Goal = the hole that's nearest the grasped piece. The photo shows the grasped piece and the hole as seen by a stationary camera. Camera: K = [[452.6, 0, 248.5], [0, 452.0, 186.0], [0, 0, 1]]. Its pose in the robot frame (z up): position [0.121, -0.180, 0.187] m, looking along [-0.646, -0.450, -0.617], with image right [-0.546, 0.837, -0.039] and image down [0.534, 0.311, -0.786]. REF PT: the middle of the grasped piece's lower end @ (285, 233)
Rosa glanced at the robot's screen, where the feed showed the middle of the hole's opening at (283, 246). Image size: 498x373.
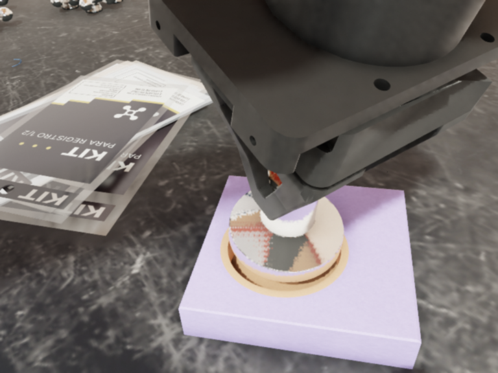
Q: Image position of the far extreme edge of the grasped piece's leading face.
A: (286, 192)
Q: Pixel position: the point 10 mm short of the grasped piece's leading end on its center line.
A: (286, 221)
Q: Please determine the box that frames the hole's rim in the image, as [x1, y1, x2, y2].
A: [227, 209, 341, 290]
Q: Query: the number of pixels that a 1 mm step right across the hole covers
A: 2.0
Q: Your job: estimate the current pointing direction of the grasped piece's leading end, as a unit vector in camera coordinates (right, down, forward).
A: [-0.03, 0.69, 0.73]
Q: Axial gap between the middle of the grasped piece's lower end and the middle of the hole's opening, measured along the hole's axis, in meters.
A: 0.0074 m
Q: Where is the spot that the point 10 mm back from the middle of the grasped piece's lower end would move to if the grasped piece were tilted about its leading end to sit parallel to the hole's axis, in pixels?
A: (285, 218)
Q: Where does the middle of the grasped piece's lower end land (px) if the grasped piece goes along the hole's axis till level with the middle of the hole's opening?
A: (284, 244)
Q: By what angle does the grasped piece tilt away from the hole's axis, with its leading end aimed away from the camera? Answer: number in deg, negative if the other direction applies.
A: 8
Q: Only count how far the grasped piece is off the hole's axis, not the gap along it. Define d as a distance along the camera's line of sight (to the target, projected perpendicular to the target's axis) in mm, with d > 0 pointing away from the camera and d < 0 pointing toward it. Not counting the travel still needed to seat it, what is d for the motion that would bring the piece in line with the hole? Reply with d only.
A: -1.5
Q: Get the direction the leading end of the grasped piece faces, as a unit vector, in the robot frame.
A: [-0.09, -0.14, -0.99]
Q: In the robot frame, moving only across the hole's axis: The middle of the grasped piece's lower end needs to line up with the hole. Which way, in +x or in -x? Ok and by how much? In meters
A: +x, 0.0015 m
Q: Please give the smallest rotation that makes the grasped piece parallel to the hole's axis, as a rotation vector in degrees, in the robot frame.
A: [8, -5, 0]
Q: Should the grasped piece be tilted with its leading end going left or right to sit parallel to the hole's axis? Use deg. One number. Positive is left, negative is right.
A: -4
